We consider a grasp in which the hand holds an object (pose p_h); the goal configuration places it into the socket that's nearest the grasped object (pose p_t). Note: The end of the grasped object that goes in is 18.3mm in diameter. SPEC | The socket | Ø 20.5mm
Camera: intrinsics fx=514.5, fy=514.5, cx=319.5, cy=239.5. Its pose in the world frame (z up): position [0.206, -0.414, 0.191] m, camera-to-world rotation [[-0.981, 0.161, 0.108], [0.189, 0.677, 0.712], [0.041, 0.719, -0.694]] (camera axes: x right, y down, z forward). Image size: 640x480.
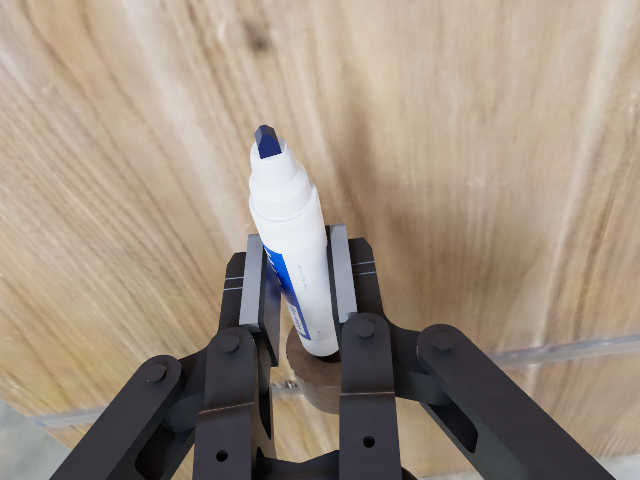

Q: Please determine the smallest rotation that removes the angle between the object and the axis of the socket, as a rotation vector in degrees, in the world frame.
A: [11, 0, 4]
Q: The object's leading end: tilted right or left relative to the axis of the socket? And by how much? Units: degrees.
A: 1° left
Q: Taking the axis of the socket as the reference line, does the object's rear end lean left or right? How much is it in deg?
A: 1° right
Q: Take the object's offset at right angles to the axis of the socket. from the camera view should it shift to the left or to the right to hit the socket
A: to the right
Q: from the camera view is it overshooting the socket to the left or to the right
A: to the left
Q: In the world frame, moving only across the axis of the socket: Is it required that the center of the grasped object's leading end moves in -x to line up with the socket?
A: Yes
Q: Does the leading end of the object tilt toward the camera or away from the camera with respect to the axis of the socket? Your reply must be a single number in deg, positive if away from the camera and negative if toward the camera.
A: 11
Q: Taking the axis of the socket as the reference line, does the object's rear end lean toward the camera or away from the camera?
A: Toward
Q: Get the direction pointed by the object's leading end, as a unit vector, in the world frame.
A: [0.06, 0.98, -0.18]
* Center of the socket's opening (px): (333, 341)
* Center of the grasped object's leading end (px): (322, 335)
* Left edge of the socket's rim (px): (310, 349)
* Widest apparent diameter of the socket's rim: 49 px
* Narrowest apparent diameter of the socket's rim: 41 px
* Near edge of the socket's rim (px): (340, 361)
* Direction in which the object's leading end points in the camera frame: [0.12, 0.54, 0.83]
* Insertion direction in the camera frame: [0.19, 0.68, 0.71]
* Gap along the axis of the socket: 6 mm
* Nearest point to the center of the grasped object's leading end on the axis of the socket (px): (331, 333)
